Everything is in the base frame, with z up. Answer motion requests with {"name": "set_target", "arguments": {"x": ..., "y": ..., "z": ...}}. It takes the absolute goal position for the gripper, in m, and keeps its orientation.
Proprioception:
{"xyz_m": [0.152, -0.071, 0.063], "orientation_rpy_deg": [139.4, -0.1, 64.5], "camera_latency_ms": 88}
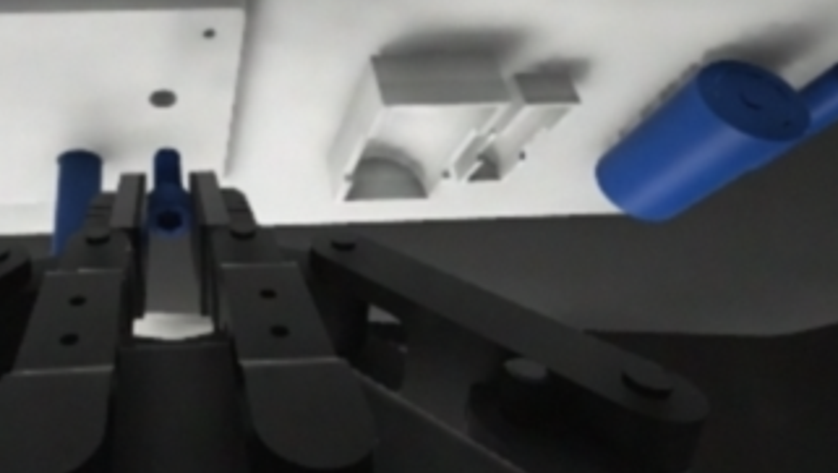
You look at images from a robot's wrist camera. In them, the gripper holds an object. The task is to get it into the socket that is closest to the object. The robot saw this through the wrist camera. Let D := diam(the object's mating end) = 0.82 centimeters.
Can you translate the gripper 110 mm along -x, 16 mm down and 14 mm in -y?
{"name": "set_target", "arguments": {"x": 0.042, "y": -0.085, "z": 0.047}}
